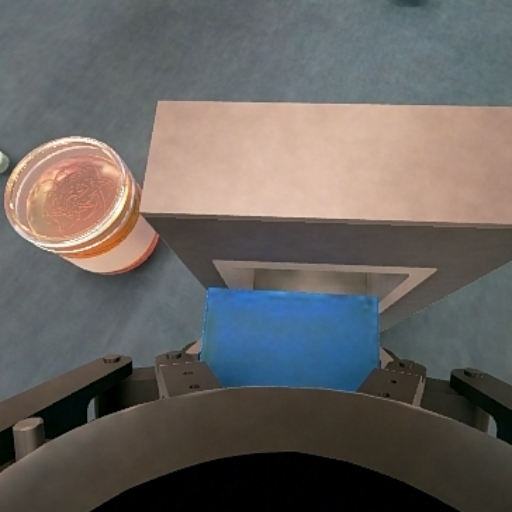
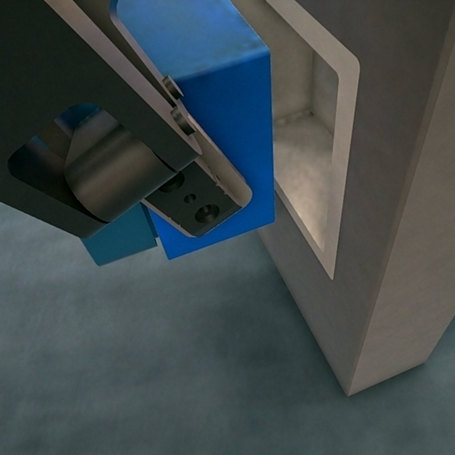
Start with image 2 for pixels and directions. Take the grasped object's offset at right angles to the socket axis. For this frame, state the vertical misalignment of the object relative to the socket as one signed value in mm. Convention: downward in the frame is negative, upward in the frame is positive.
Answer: +10.5 mm
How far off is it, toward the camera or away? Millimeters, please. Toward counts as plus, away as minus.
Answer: -5.6 mm
